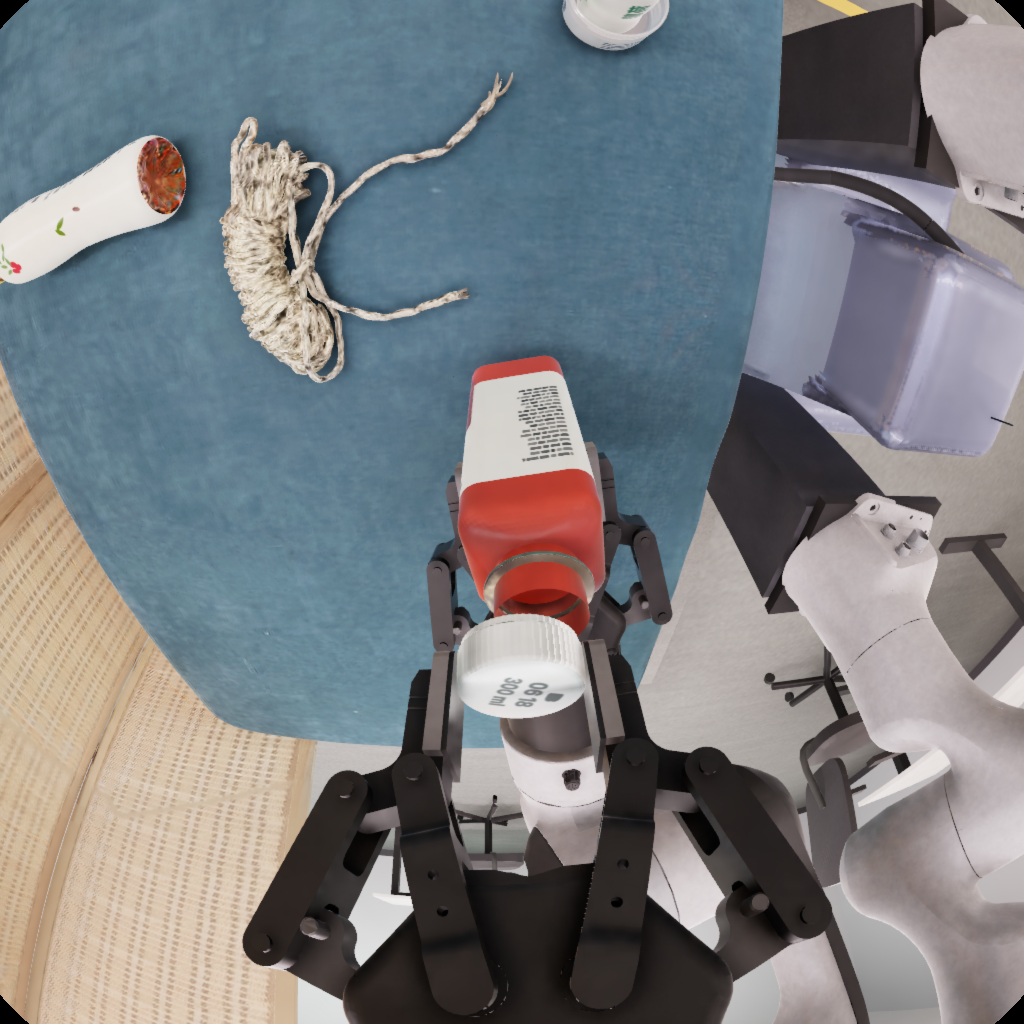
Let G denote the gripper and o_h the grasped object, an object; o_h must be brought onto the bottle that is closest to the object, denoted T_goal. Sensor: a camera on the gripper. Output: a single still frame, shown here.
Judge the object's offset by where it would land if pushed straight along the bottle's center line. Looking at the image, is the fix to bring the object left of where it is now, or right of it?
The fix is to bring it right.
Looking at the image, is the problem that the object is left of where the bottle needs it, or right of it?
It's left of it.
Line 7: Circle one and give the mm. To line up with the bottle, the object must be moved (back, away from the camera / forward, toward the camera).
Back, away from the camera, 7.5 mm
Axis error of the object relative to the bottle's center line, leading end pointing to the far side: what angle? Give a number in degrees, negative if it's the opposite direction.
-2
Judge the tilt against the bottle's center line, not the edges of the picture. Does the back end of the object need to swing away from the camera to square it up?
No
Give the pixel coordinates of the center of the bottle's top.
(539, 593)
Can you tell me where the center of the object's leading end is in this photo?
(519, 647)
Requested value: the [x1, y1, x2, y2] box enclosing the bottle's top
[483, 553, 594, 627]
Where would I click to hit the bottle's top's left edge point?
(483, 597)
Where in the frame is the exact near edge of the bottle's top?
(537, 553)
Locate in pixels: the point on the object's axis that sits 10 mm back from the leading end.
(521, 673)
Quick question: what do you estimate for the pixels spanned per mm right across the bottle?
2.6
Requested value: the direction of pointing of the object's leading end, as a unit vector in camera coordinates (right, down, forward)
[-0.04, -0.66, 0.75]
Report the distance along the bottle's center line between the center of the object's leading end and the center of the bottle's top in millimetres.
29.5 mm
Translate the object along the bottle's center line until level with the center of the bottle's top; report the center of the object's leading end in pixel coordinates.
(516, 582)
